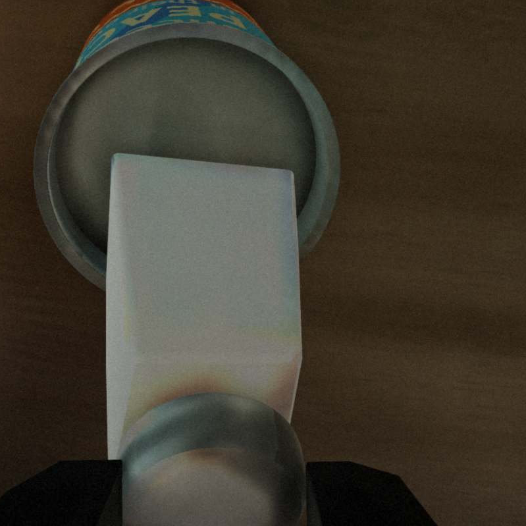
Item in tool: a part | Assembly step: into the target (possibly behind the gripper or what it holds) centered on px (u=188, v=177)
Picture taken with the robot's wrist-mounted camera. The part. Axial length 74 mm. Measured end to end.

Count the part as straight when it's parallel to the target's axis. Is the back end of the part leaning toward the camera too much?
No

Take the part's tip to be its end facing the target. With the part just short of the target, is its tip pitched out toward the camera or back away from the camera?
Out toward the camera

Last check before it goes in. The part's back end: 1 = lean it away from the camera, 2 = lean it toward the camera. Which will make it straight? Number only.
2

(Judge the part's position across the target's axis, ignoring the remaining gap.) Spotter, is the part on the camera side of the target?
No

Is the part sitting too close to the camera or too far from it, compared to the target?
Too far

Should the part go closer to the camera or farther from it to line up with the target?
Closer
